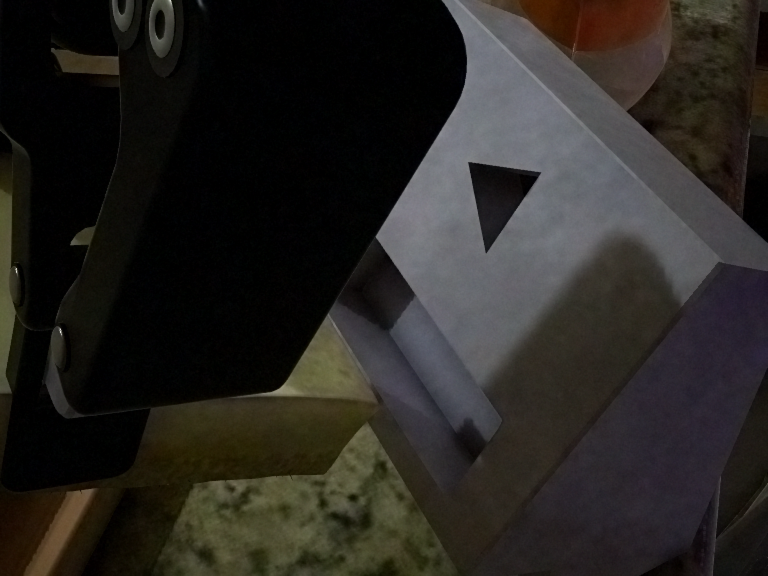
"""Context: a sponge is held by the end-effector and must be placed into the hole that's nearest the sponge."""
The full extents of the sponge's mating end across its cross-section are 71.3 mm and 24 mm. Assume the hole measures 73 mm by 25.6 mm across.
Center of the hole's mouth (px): (398, 345)
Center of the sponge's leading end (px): (287, 317)
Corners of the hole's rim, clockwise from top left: (356, 210), (506, 419), (445, 500), (311, 286)
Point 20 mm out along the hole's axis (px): (332, 340)
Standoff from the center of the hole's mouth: 34.4 mm
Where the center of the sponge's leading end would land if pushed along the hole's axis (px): (406, 327)

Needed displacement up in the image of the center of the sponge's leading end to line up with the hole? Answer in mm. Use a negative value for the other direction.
-4.4

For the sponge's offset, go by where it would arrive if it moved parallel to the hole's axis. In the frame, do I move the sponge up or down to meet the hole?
down

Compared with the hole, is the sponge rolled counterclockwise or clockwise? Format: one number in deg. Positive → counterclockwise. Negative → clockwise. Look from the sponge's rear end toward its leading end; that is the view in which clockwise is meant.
-1

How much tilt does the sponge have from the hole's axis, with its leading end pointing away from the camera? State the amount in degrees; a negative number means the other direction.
0

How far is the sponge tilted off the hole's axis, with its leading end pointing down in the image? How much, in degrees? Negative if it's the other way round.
-1

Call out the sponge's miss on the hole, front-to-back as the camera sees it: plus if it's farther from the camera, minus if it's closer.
-2.5 mm
